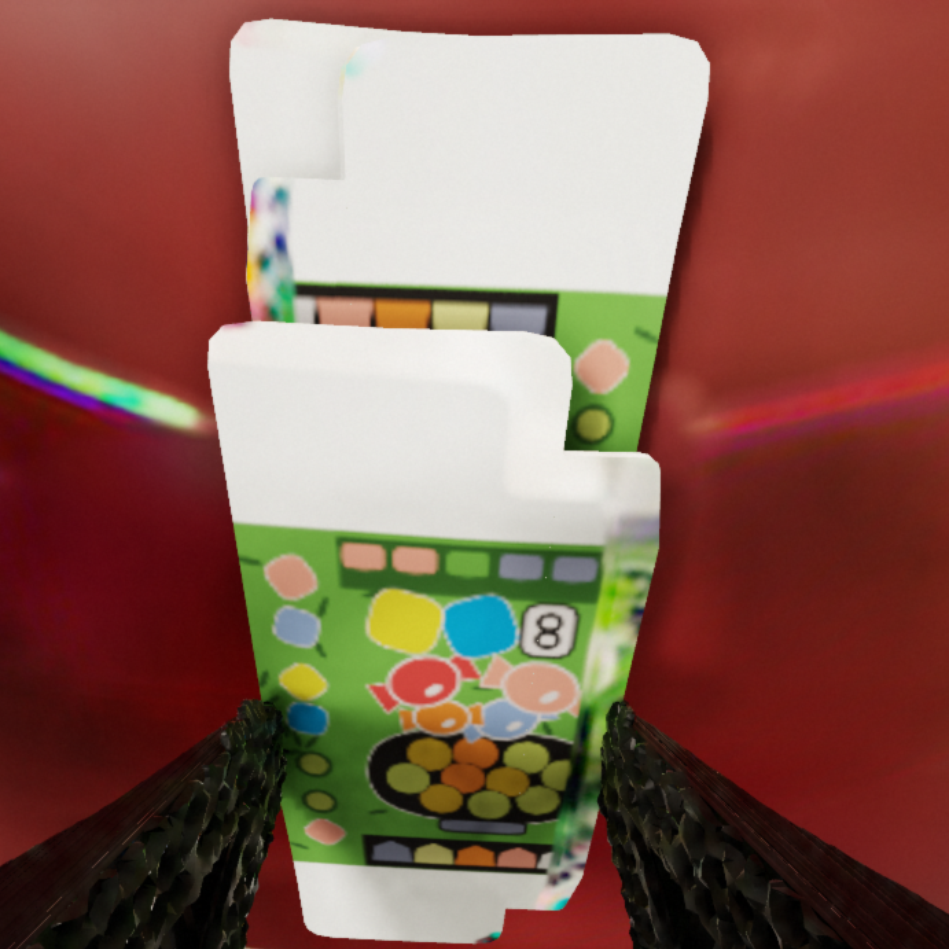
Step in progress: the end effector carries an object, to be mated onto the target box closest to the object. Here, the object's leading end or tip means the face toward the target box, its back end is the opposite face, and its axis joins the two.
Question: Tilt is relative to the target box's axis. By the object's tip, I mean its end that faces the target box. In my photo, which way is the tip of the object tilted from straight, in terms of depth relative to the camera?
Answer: Away from the camera
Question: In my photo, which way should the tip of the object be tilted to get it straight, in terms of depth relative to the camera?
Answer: Toward the camera
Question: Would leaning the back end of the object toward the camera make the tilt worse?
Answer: Yes
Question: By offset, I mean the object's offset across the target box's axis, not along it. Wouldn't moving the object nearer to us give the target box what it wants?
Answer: Yes
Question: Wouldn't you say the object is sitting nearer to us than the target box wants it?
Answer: No
